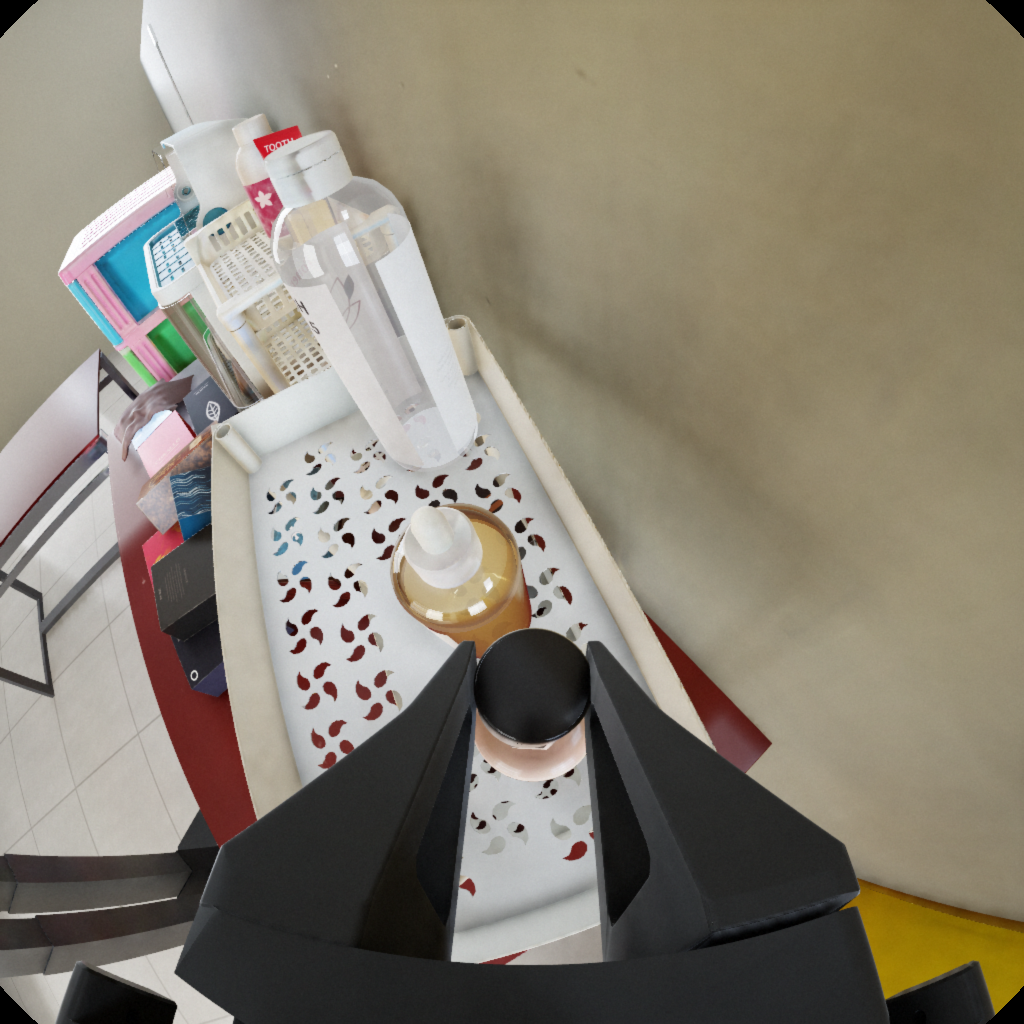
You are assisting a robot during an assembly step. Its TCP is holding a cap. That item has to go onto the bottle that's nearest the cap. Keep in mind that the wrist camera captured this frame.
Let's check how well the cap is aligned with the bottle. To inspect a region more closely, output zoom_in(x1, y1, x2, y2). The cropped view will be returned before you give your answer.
zoom_in(440, 620, 610, 790)
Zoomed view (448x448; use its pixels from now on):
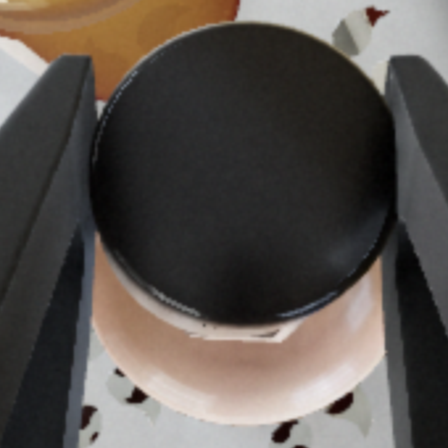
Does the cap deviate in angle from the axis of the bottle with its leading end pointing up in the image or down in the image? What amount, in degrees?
down, 1°
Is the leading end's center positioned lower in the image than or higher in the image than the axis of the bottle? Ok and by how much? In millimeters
higher, 3.0 mm
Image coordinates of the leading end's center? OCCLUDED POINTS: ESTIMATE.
(232, 203)
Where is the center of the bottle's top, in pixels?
(233, 240)
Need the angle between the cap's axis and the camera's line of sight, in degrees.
7°
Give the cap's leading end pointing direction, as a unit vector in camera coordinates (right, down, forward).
[0.02, 0.49, 0.87]
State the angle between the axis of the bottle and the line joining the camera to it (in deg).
7°
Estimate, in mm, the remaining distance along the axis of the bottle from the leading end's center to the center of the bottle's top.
Unclear from nearly end-on: about 5 to 19 mm. A side view would settle it.
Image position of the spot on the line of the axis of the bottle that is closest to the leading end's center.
(227, 233)
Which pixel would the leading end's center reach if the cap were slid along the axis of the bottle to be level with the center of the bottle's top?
(239, 211)
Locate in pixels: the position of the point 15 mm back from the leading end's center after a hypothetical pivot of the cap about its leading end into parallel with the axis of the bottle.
(216, 183)
